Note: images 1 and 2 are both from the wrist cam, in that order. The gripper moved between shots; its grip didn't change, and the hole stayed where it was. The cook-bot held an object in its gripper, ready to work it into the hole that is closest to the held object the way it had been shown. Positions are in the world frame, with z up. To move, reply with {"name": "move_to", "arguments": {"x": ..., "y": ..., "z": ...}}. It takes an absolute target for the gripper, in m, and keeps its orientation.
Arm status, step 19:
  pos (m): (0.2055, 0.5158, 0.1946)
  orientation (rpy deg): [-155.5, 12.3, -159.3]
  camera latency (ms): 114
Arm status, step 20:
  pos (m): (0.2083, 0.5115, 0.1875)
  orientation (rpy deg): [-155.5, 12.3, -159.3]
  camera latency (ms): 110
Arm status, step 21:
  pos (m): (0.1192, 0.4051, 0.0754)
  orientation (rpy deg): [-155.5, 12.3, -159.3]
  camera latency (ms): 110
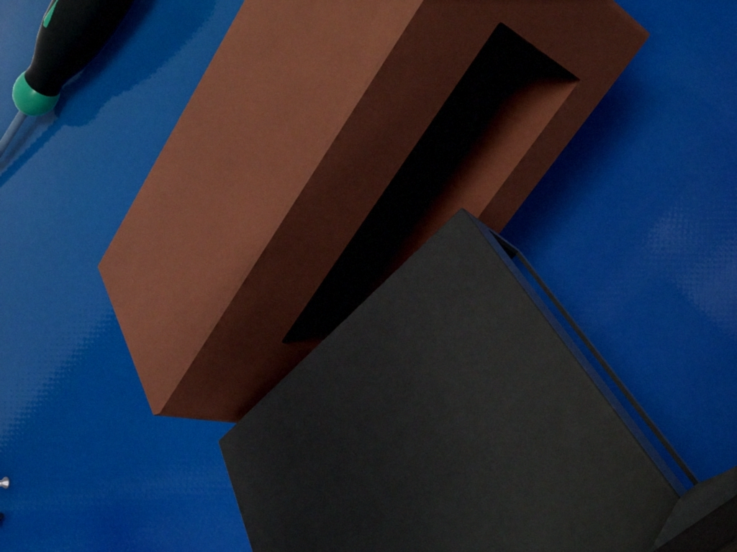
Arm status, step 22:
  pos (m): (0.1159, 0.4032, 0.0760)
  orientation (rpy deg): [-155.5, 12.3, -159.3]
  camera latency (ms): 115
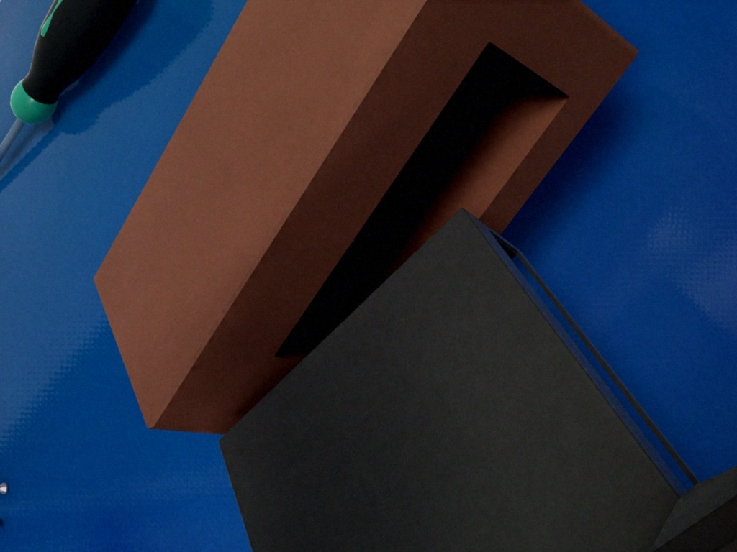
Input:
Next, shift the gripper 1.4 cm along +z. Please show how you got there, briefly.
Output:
Now at (0.1159, 0.4032, 0.0760)
Move by (0.0000, 0.0000, 0.0140)
x: 0.1159 + 0.0000 = 0.1159
y: 0.4032 + 0.0000 = 0.4032
z: 0.0760 + 0.0140 = 0.0900
Answer: {"name": "move_to", "arguments": {"x": 0.1159, "y": 0.4032, "z": 0.0900}}
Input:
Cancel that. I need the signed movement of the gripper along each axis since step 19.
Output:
(-0.0896, -0.1126, -0.1186)
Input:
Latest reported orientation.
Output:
[-155.5, 12.3, -159.3]
